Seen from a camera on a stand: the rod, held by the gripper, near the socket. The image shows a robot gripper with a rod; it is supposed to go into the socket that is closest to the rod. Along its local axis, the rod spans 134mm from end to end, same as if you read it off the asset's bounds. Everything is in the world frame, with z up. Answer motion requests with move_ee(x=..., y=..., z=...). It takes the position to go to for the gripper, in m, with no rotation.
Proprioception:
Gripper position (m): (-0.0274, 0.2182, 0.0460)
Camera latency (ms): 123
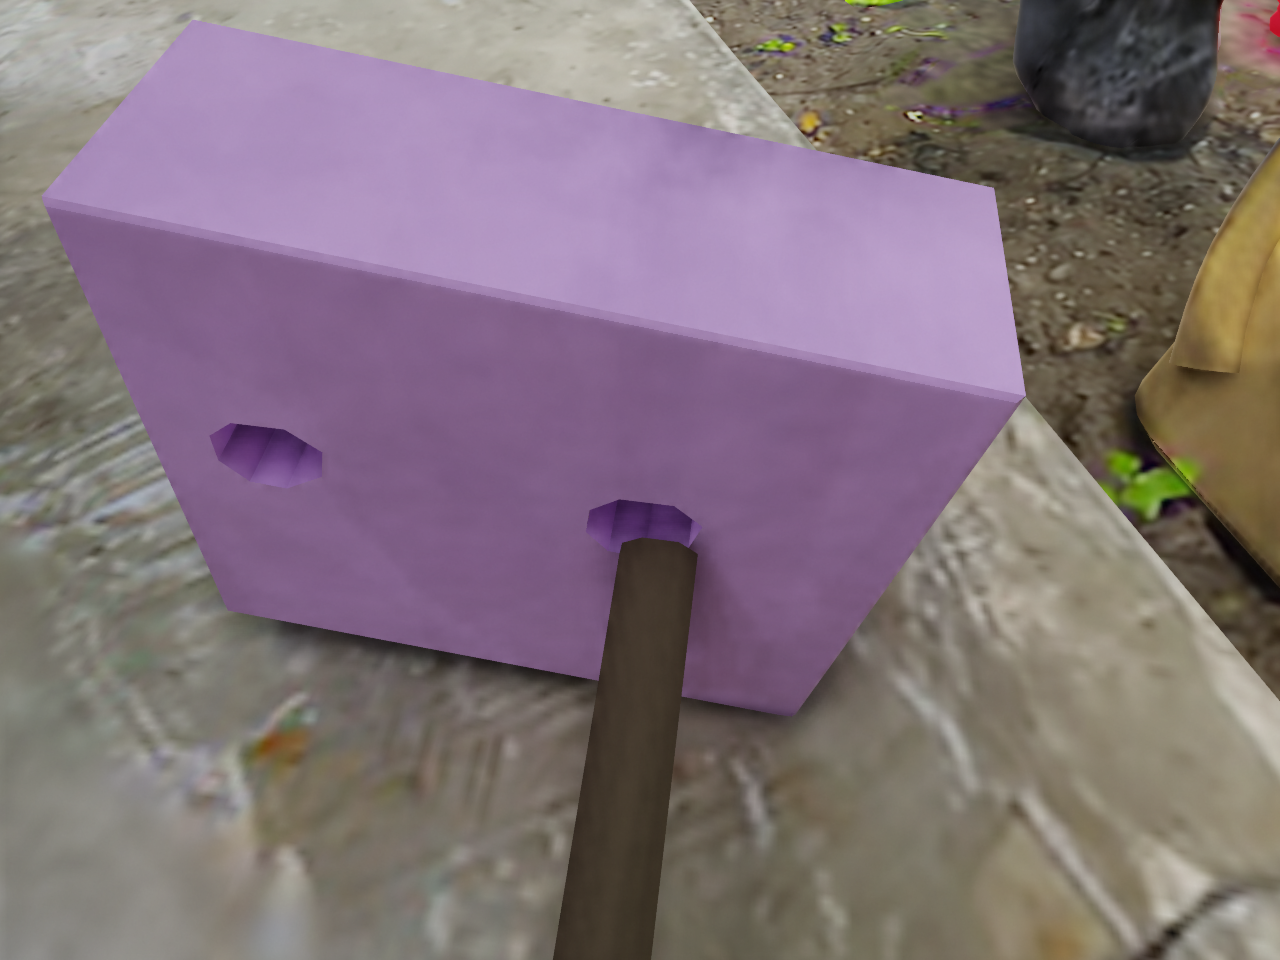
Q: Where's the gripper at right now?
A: (-0.0274, 0.2182, 0.0460)
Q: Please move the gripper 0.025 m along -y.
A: move_ee(x=-0.0274, y=0.1932, z=0.0460)
